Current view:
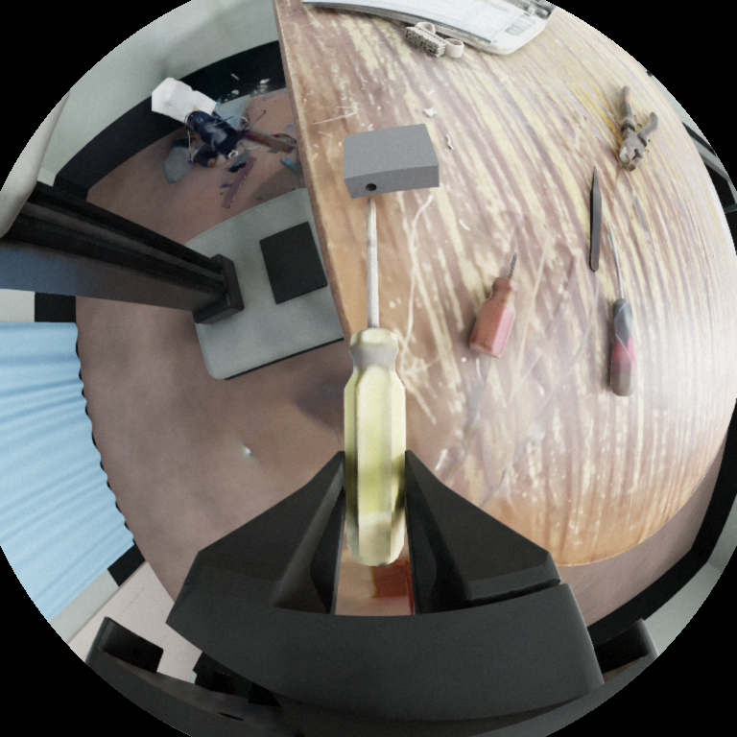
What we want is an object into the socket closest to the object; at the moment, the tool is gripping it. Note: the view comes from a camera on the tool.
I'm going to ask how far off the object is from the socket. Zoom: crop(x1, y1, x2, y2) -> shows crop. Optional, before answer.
crop(320, 150, 420, 250)
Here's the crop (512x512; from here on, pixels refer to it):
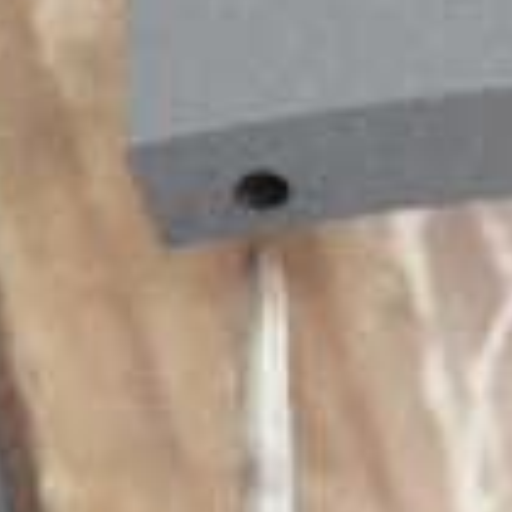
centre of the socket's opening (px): [261, 191]
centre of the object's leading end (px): [258, 247]
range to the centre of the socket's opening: 15.2 cm
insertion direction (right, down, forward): [-0.04, -0.98, 0.19]
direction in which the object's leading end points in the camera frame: [-0.01, -0.99, 0.12]
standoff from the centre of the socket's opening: 6.6 mm
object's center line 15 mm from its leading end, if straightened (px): [264, 356]
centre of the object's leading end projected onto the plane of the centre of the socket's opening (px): [255, 203]
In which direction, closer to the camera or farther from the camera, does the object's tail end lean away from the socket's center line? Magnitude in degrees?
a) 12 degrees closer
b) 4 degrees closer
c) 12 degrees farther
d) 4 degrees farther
d
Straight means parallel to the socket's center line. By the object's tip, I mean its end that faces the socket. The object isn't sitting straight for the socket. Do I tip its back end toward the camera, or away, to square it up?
Toward
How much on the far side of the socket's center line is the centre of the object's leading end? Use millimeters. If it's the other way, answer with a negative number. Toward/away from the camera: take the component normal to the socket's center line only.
1.6
